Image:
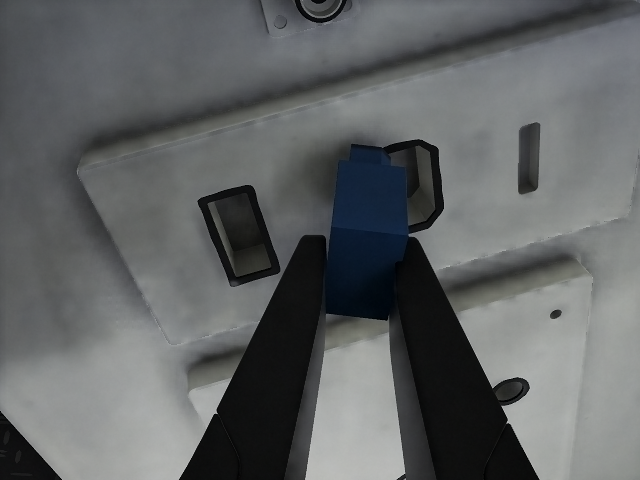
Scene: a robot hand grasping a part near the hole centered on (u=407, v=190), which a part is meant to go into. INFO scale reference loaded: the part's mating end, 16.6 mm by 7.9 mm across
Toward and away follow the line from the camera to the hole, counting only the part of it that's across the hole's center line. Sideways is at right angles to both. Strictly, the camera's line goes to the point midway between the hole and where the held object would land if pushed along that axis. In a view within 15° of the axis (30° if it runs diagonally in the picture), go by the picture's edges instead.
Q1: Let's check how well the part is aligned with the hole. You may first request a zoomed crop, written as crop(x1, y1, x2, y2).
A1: crop(180, 0, 500, 320)
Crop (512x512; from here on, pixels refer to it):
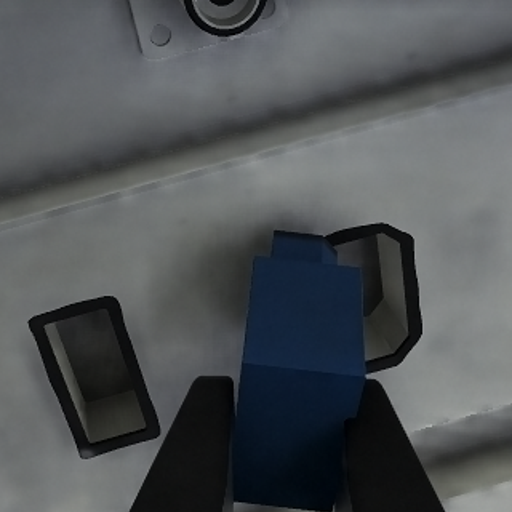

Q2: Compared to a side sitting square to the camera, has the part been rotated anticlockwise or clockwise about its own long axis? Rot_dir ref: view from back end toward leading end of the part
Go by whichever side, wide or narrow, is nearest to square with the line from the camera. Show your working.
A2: Across its leading end, its midline runs from (266, 285) to (329, 292)
Square to the camera, that would run from (266, 287) to (329, 290)
So it's rolled about 5° clockwise
Answer: clockwise

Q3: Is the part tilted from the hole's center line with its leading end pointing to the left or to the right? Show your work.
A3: Leading end at (297, 288)
20 mm back along its center line: (292, 399)
If it were straight, that would be at (344, 377)
The difference has a component of 56.4 px to the left
At about 9.21 px/mm, that's 56.4 / 9.21 = 6.1 mm
Its back end leans asin(6.1 / 20) = 18° that way, so its leading end points to the right
Answer: right

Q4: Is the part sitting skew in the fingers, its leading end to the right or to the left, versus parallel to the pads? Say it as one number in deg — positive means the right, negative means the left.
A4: 2

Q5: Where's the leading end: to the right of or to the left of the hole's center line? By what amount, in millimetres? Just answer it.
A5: left, 6.3 mm

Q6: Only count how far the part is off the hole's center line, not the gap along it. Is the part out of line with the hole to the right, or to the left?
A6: left

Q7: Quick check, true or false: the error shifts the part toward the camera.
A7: True

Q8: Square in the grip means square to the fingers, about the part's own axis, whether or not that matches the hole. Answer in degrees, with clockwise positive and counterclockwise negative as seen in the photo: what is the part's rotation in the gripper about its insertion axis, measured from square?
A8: +6°

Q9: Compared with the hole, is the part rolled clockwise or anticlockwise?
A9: clockwise

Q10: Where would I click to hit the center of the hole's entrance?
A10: (364, 304)

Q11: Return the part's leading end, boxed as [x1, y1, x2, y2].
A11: [260, 230, 335, 339]

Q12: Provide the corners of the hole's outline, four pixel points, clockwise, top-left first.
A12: (310, 251), (400, 227), (412, 351), (331, 374)

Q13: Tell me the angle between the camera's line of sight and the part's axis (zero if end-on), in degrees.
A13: 37°

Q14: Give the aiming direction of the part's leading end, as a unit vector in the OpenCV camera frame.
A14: [0.09, -0.68, 0.72]

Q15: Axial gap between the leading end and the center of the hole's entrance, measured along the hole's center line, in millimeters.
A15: 3.1 mm

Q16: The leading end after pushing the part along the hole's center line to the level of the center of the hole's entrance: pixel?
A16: (291, 277)
